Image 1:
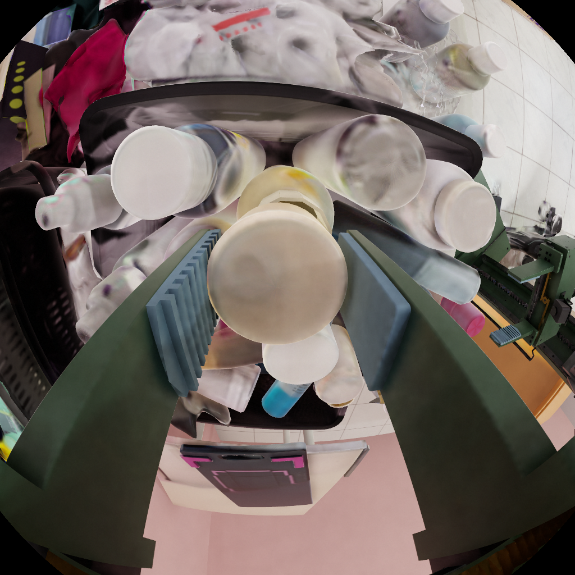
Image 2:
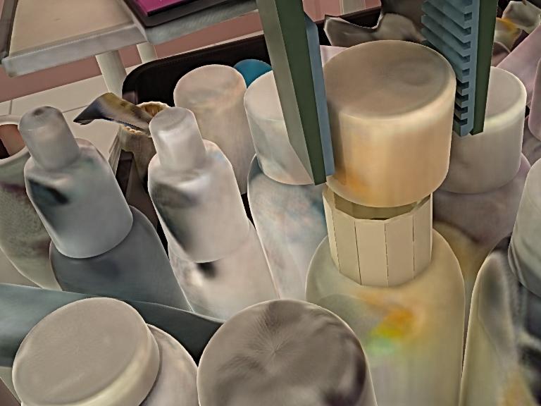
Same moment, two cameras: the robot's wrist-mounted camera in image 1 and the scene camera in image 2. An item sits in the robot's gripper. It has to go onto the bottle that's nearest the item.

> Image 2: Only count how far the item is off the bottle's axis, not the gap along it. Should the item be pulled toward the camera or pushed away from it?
pulled

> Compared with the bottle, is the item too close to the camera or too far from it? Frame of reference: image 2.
Too far

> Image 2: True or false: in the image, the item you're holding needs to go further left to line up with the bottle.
True

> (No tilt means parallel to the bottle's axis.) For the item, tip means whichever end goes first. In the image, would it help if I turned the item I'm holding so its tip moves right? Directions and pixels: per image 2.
Yes

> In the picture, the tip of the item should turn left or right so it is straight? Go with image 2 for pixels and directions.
right

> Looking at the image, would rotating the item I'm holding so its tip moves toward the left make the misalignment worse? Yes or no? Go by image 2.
Yes

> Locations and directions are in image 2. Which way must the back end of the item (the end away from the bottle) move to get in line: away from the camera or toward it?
Away from the camera
